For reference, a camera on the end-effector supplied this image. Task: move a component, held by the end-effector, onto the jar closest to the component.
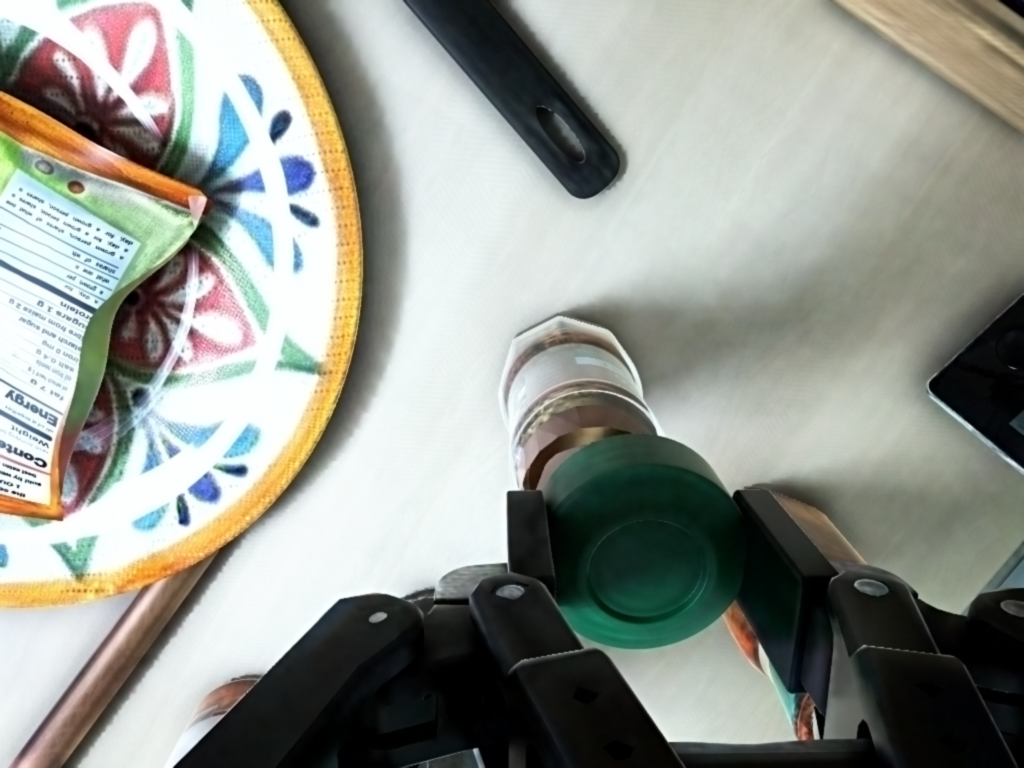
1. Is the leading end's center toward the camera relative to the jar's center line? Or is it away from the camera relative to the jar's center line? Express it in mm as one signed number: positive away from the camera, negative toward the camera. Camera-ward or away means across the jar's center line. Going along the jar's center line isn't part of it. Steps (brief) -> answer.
Leading end at (630, 520), jar at (596, 501)
Gap along the axis ≈ 14.9 mm
Pushed straight on, it lands at (621, 491)
Its miss has a component of 2.0 px toward the camera
Scale that way ≈ 4.05 px/mm
Offset = 2.0 / 4.05 = 0.5 mm
Answer: -0.5
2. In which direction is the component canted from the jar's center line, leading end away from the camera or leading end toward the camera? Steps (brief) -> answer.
Leading end at (630, 520)
10 mm back along its center line: (638, 546)
If it were straight, that would be at (638, 542)
The difference has a component of 4.0 px away from the camera
At about 4.56 px/mm, that's 4.0 / 4.56 = 0.9 mm
Its back end leans asin(0.9 / 10) = 5° that way, so its leading end points toward the camera
Answer: toward
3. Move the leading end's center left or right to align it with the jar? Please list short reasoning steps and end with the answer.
Leading end at (630, 520), jar at (596, 501)
Gap along the axis ≈ 14.9 mm
Pushed straight on, it lands at (621, 491)
Its miss has a component of 26.2 px right
Scale that way ≈ 4.41 px/mm
Offset = 26.2 / 4.41 = 5.9 mm
Answer: left
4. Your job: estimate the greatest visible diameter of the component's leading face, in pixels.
193 px
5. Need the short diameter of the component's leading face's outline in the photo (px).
166 px
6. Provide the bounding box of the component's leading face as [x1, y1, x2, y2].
[534, 432, 726, 601]
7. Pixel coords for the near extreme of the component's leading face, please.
(606, 436)
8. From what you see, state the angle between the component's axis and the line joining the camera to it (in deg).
32°
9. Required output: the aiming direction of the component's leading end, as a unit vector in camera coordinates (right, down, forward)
[-0.02, -0.36, 0.93]
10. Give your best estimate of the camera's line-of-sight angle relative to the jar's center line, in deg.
25°
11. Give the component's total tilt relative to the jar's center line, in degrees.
5°
